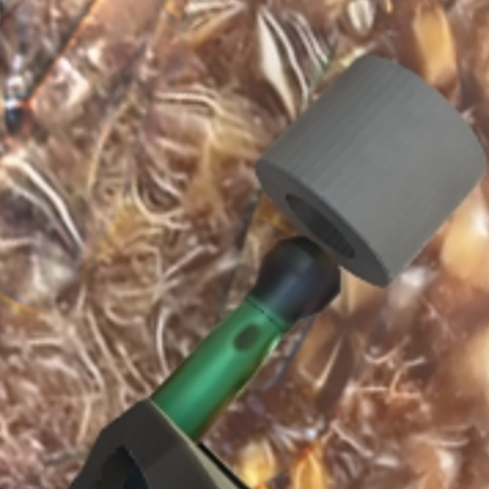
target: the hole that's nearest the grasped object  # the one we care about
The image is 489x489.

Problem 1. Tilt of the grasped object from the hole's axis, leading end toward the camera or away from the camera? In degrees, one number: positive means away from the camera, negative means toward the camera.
1
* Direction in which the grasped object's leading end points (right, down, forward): [0.64, -0.71, 0.28]
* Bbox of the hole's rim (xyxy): [285, 193, 355, 258]
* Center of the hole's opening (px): [320, 226]
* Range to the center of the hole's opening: 20.7 cm
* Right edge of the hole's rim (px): [354, 258]
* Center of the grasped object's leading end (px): [319, 254]
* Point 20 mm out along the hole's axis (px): [262, 287]

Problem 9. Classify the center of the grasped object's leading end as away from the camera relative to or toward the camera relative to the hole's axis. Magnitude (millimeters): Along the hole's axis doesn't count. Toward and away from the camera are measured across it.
Unclear from this view: somewhere between 8 mm toward and 5 mm away. A closer look or another angle would help.
